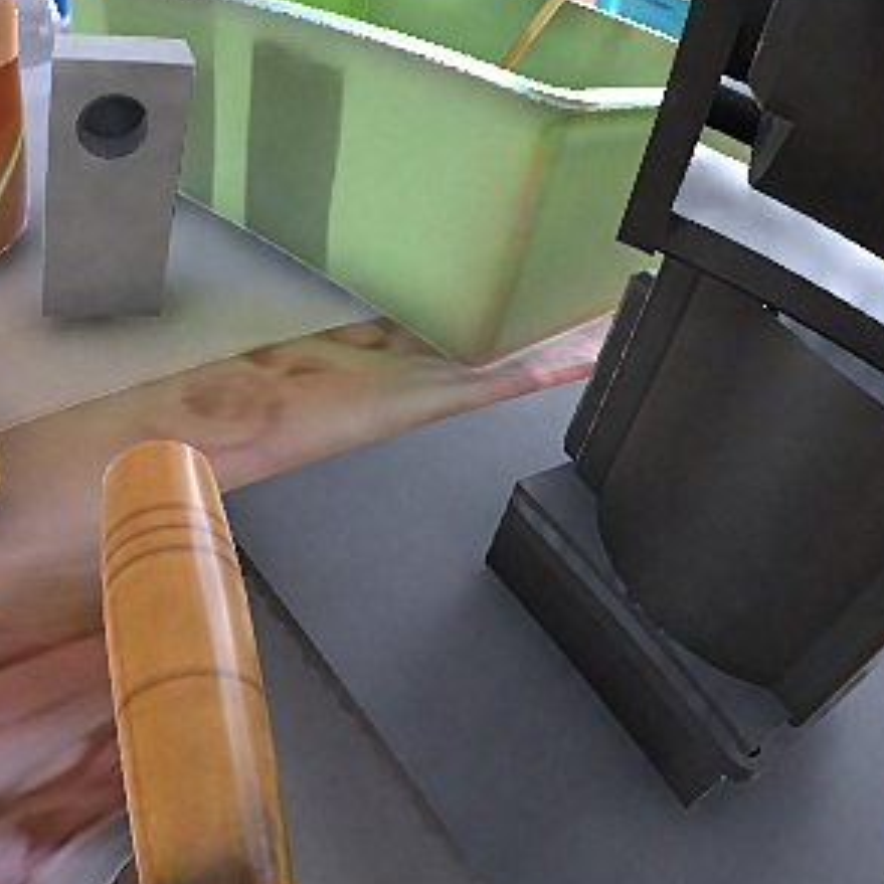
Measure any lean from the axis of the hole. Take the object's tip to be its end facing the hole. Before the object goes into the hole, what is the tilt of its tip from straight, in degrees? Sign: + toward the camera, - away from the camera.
-2°
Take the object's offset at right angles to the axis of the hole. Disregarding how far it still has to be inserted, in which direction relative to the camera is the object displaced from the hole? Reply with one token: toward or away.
away
